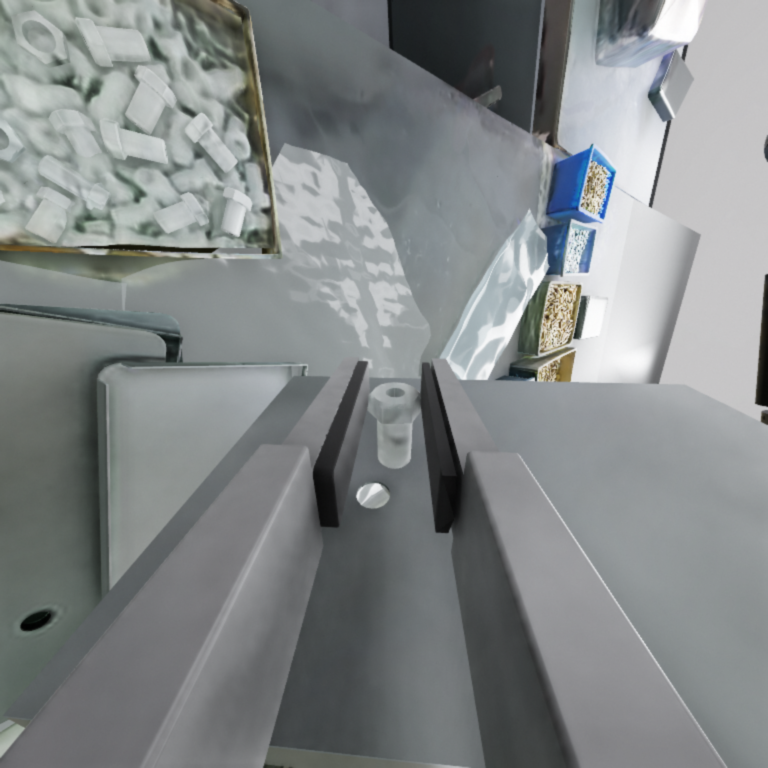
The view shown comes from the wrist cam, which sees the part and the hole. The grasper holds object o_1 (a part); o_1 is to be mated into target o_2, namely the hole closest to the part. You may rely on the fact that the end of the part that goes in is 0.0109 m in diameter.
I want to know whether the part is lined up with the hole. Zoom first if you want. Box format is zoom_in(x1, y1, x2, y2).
zoom_in(300, 360, 490, 550)
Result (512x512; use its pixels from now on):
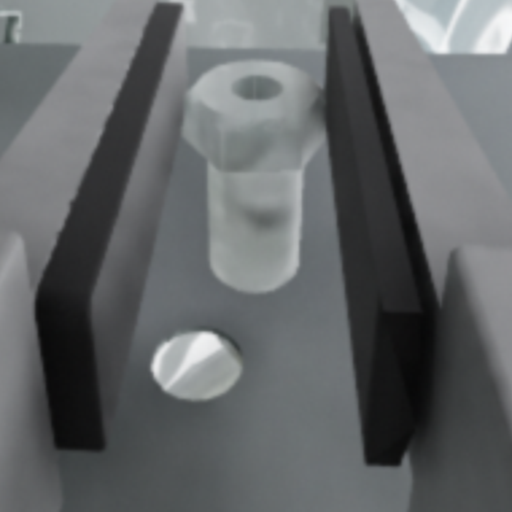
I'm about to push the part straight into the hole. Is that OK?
Not yet. Shift the part 7 mm to the left and 5 mm nearer to the camera. Then push it straight in.
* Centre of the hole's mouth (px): (197, 362)
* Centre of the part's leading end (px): (253, 264)
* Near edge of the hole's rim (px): (196, 401)
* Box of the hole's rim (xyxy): [152, 327, 242, 400]
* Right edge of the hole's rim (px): (243, 361)
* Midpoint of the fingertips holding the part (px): (255, 53)
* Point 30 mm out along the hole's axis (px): (190, 163)
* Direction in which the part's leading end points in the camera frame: [0.00, 0.89, 0.45]
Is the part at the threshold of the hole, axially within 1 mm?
No
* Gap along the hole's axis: 11 mm
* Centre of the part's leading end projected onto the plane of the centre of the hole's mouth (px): (253, 331)
